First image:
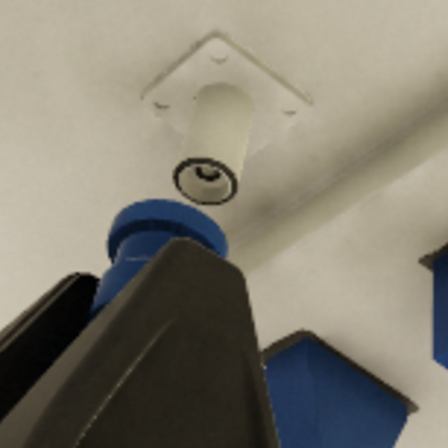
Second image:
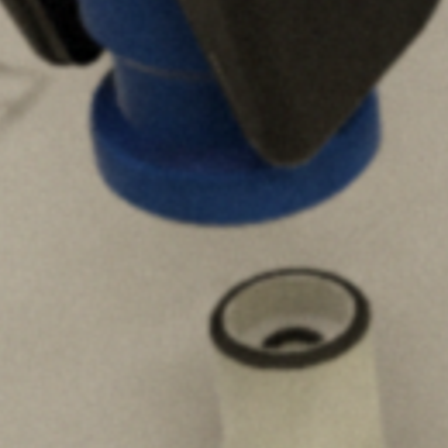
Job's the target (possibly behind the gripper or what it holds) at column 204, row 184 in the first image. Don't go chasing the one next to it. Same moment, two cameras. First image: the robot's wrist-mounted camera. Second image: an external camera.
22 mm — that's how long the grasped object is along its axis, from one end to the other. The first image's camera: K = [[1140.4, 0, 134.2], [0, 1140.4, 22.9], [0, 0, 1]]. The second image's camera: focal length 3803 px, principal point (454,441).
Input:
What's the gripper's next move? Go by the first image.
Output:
Move the grasped object 2.6 mm right and 1.7 mm toward the camera. Then slide it straight on.
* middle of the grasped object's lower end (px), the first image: (169,238)
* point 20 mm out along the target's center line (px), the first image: (173,310)
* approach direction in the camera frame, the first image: [0.22, -0.61, 0.76]
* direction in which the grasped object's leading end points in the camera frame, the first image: [0.22, -0.61, 0.76]
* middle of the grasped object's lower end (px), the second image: (238,149)
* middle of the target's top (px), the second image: (288,312)
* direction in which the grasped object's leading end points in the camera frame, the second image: [0.06, 0.78, 0.62]
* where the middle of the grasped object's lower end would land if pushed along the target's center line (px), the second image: (255,286)
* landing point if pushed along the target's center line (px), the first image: (183,187)
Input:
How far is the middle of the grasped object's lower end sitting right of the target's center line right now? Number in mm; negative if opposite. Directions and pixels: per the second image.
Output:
-1.5
